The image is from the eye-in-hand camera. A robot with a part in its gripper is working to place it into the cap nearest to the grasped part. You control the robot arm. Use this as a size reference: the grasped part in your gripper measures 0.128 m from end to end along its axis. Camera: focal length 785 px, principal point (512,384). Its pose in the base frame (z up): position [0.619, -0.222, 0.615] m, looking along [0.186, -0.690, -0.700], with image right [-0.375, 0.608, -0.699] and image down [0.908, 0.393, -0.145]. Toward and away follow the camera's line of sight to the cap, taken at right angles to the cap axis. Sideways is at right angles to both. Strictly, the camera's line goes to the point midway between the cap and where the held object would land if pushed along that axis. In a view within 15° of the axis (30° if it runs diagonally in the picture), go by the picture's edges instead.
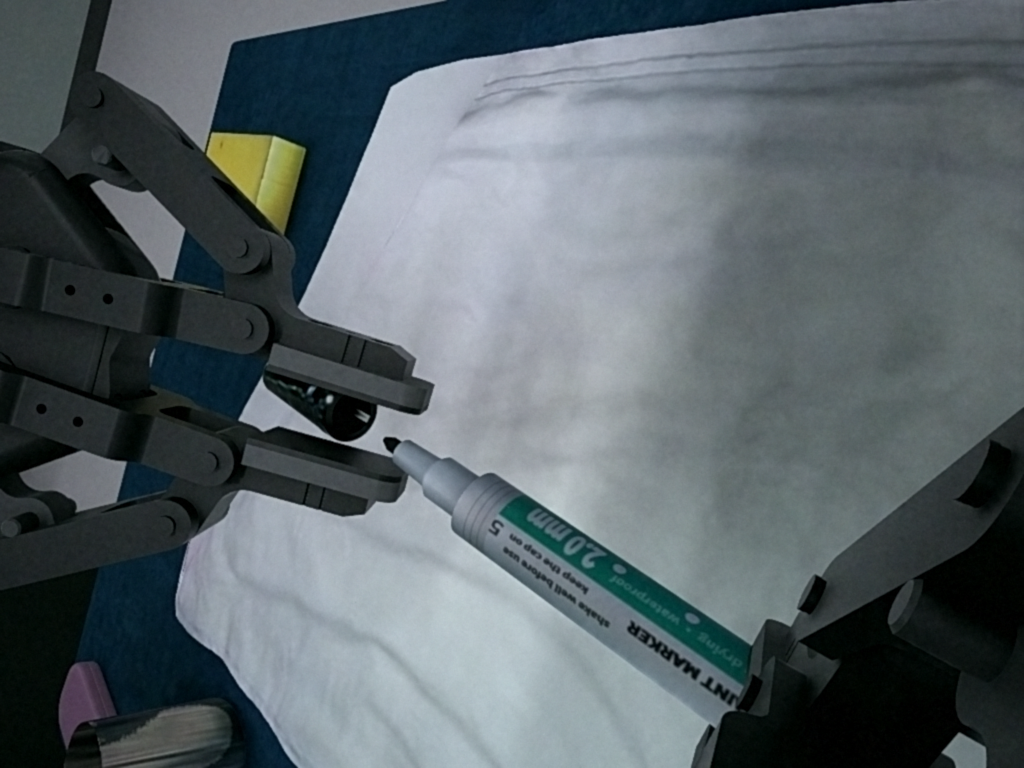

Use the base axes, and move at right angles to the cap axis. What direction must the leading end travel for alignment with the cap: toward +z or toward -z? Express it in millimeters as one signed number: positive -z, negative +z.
0.6
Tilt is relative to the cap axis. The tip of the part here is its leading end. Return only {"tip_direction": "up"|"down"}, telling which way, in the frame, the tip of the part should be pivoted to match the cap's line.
{"tip_direction": "down"}
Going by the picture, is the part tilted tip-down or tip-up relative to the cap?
tip-up
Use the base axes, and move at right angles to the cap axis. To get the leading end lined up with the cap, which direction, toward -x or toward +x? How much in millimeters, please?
1.6 mm -x
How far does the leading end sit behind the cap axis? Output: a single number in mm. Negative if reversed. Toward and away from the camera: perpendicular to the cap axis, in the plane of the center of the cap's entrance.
-0.1
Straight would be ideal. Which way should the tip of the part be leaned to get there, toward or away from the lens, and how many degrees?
Away from the lens, 16°
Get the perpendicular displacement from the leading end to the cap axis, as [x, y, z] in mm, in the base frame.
[-1.6, -0.2, -0.6]
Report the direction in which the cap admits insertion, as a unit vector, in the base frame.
[0.15, -0.99, 0.00]
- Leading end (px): (384,439)
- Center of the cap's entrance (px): (351,413)
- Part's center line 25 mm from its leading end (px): (455,489)
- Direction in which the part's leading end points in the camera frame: [-0.75, -0.44, 0.50]
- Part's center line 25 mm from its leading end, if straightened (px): (444,472)
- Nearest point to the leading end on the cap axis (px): (388,433)
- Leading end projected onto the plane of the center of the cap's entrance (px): (348,418)
